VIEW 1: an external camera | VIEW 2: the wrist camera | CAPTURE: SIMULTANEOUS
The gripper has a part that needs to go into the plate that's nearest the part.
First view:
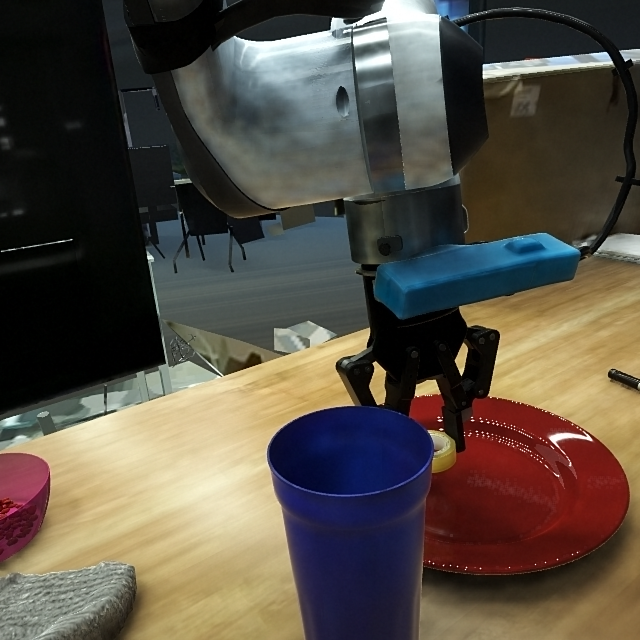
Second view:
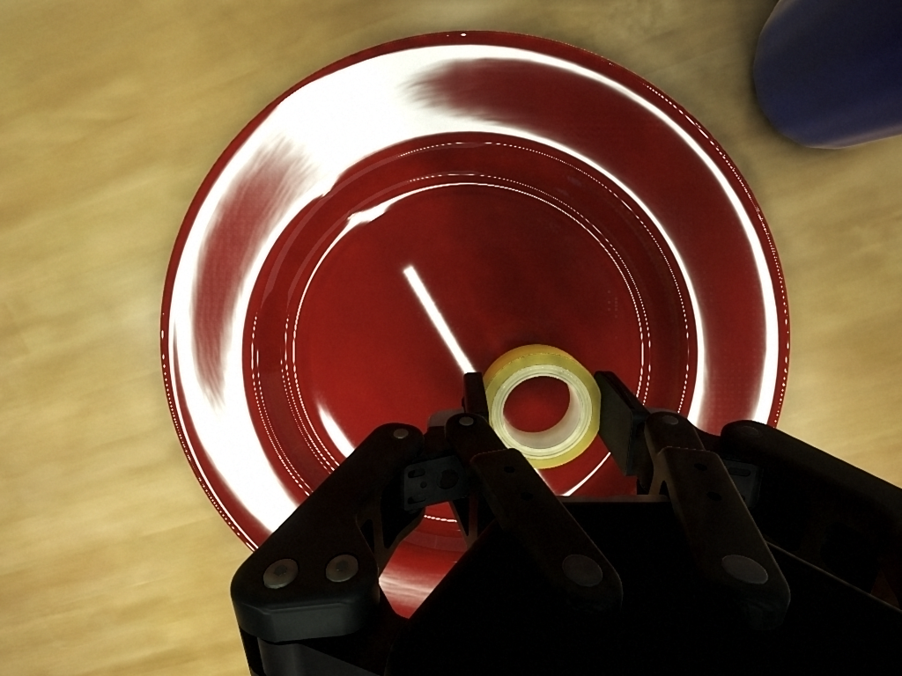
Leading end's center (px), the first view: [429, 458]
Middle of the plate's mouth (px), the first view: [461, 467]
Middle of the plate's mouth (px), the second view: [463, 375]
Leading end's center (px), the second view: [534, 399]
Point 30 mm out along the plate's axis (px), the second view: [462, 398]
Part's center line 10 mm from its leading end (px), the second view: [539, 408]
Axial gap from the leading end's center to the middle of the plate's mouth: 13.5 mm
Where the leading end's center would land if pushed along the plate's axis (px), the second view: [529, 388]
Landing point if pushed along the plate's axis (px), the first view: [429, 471]
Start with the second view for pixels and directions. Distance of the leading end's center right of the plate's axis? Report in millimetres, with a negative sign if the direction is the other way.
26.6
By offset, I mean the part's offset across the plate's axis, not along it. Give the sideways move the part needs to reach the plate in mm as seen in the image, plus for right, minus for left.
-26.6 mm
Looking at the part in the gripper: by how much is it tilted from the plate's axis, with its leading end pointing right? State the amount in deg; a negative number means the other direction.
-3
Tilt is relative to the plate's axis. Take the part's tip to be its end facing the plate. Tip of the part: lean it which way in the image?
Right
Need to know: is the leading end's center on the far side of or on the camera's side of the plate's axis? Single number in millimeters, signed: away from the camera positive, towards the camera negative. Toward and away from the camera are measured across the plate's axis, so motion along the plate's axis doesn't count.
11.1
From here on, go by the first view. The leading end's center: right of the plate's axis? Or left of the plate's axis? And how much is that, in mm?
27.2 mm left
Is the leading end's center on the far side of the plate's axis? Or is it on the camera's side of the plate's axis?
Camera's side
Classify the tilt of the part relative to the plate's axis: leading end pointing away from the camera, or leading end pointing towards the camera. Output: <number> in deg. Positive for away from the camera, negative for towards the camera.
1
